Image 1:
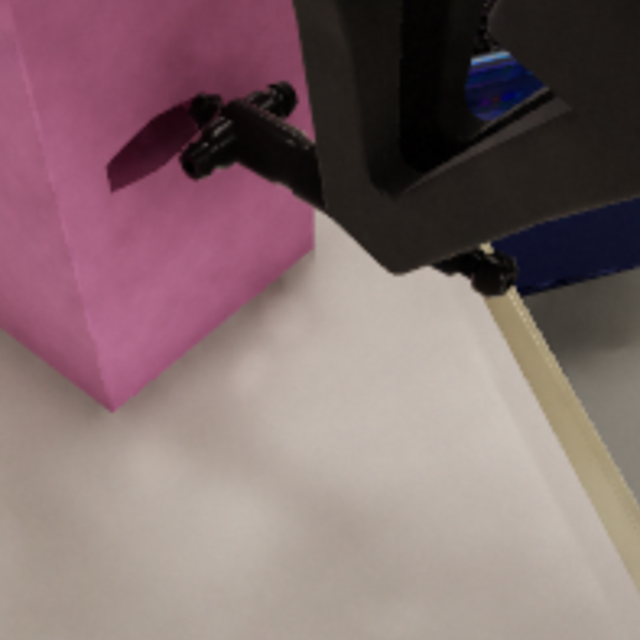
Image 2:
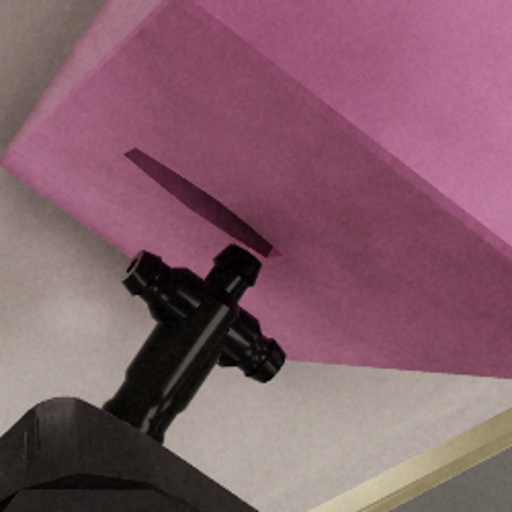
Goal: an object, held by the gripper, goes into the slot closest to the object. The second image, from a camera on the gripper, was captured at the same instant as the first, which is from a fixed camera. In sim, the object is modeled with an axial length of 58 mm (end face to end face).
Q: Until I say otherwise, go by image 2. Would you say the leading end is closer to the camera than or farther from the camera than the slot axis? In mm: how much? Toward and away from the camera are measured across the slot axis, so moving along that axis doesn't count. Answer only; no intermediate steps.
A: closer, 2 mm

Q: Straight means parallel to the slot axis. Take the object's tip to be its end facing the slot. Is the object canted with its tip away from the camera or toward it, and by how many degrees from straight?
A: Tip toward the camera, 2°
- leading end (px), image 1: (199, 107)
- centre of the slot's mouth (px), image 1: (158, 142)
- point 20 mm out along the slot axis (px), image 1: (249, 193)
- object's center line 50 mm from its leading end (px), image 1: (459, 254)
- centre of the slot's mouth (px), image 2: (203, 204)
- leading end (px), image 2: (245, 255)
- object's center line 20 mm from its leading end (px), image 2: (150, 397)
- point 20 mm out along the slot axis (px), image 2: (113, 344)
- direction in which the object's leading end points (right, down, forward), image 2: [0.56, -0.83, 0.04]
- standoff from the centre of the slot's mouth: 3 mm
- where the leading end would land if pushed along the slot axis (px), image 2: (258, 233)
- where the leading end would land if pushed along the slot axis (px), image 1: (185, 100)

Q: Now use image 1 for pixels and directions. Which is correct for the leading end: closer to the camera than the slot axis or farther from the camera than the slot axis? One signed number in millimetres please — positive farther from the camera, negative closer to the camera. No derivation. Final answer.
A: 2

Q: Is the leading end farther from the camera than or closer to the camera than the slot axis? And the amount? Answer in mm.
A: farther, 2 mm

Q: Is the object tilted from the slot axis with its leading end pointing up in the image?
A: yes

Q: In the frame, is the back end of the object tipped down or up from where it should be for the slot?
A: down
